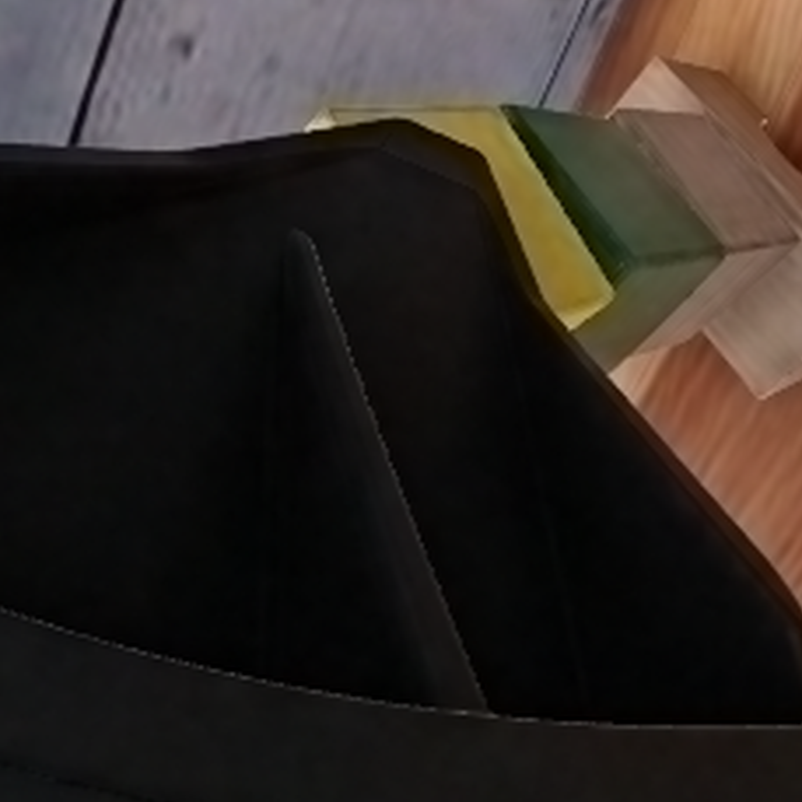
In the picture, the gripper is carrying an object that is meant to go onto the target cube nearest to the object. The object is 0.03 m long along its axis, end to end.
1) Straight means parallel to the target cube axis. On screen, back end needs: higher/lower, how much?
Higher, 5°
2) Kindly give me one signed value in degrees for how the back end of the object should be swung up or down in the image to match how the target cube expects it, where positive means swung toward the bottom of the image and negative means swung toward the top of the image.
-5°
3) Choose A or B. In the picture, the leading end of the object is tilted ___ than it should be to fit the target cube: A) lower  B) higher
B
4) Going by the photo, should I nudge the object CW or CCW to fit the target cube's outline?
Nudge it 9° CCW.
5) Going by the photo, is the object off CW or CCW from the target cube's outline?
It's off 9° CW.
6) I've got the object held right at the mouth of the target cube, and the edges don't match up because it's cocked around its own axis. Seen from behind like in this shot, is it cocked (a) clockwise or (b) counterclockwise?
a
